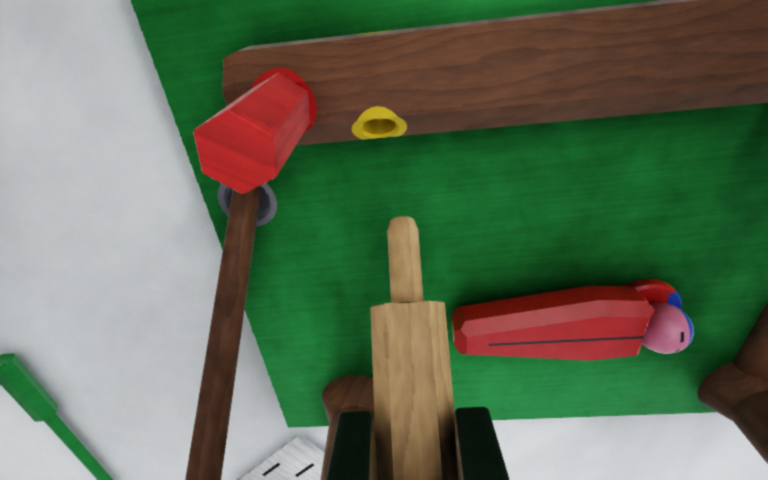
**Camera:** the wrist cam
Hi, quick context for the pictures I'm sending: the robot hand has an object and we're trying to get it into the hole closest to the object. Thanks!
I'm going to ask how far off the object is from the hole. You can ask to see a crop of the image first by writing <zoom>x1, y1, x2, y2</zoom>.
<zoom>260, 60, 520, 320</zoom>
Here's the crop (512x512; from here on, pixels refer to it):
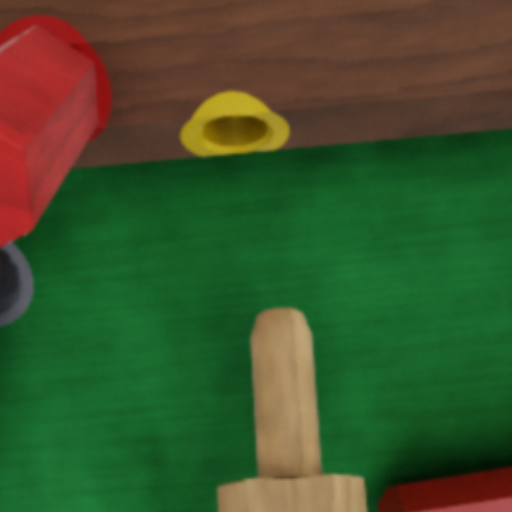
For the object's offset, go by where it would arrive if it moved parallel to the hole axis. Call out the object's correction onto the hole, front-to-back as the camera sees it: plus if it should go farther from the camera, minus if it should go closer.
-8.1 mm
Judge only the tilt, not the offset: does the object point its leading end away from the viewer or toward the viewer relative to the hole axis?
away
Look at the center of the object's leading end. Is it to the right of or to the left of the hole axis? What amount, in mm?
right, 4.5 mm
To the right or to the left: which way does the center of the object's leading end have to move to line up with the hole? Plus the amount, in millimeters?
left, 4.5 mm
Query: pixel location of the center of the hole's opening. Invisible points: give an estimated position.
[235, 134]
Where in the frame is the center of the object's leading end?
[279, 314]
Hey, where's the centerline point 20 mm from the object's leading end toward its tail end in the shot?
[289, 465]
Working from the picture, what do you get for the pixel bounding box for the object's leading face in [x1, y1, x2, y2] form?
[253, 305, 306, 322]
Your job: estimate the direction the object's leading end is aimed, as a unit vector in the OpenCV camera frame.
[-0.05, -0.96, 0.27]
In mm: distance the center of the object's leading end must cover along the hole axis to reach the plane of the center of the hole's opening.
21.9 mm
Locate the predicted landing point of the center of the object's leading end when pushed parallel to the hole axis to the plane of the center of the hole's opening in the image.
[270, 160]
